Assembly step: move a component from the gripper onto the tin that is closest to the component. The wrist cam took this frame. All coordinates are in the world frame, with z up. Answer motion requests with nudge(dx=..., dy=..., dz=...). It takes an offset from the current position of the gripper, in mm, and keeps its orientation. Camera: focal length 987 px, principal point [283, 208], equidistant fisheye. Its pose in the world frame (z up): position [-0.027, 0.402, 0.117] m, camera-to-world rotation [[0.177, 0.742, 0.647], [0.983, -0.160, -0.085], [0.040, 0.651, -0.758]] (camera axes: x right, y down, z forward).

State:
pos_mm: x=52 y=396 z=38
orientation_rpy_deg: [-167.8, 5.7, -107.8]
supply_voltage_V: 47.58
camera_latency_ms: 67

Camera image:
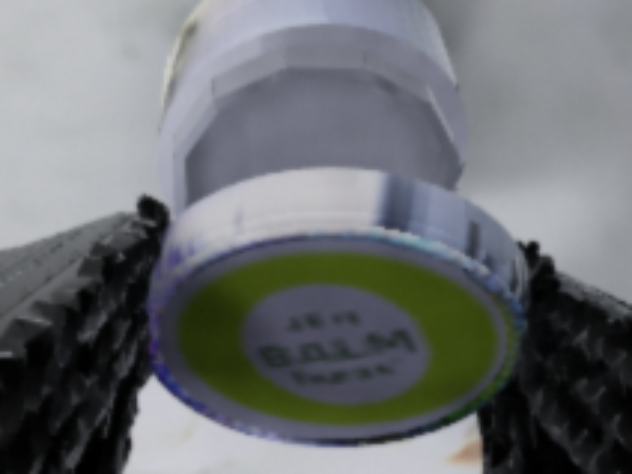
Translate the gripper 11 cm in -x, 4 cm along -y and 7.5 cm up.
nudge(dx=-110, dy=-40, dz=75)
